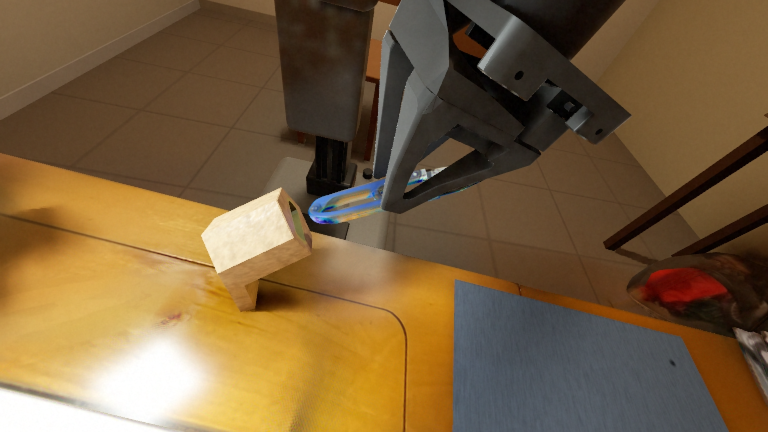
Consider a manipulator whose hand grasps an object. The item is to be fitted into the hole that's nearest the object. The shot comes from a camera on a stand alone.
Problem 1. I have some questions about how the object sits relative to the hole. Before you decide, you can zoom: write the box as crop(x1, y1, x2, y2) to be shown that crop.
crop(240, 90, 450, 300)
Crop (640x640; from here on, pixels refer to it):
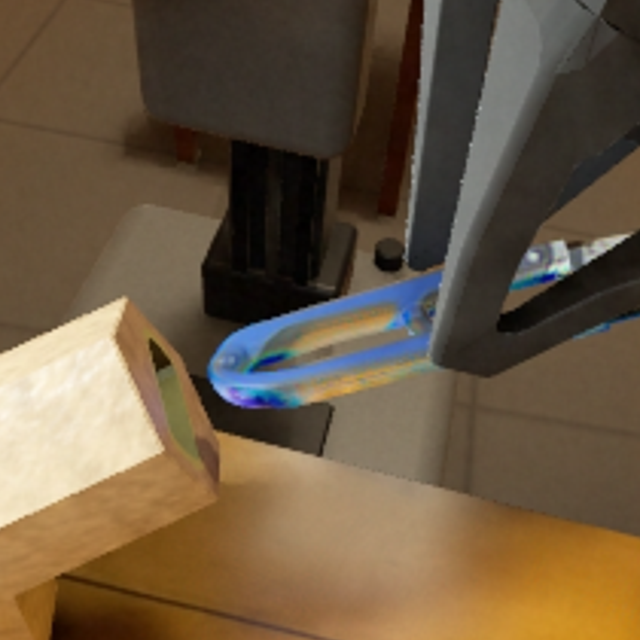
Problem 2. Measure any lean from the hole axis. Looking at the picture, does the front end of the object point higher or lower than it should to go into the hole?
higher
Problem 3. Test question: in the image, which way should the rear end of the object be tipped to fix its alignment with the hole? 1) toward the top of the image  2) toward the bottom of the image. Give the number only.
1
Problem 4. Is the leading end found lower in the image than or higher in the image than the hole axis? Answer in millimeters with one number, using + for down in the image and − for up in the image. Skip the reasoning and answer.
+0.1
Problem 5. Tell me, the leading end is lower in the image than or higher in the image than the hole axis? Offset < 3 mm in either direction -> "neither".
neither
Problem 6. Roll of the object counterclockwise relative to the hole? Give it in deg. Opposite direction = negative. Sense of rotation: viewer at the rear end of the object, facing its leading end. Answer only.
-8
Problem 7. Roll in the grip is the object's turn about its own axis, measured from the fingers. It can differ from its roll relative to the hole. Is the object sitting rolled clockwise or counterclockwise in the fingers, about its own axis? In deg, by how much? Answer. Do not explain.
Clockwise, 1°
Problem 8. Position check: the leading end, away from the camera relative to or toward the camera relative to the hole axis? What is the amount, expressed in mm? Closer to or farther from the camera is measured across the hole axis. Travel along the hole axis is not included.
Hard to tell from this view: somewhere between 5.0 mm toward and 5.0 mm away. A closer look or another angle would help.
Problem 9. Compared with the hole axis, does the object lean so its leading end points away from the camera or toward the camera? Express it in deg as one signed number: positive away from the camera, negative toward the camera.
+2
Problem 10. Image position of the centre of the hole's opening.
(172, 397)
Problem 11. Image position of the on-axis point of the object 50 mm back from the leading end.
(448, 316)
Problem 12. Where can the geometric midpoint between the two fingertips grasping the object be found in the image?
(444, 318)
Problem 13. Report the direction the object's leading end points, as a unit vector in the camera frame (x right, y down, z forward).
[-0.97, 0.26, -0.01]
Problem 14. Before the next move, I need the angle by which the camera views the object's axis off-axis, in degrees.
76°
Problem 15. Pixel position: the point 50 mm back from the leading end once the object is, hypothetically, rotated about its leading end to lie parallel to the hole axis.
(433, 276)
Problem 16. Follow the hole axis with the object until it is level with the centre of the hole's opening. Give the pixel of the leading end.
(173, 397)
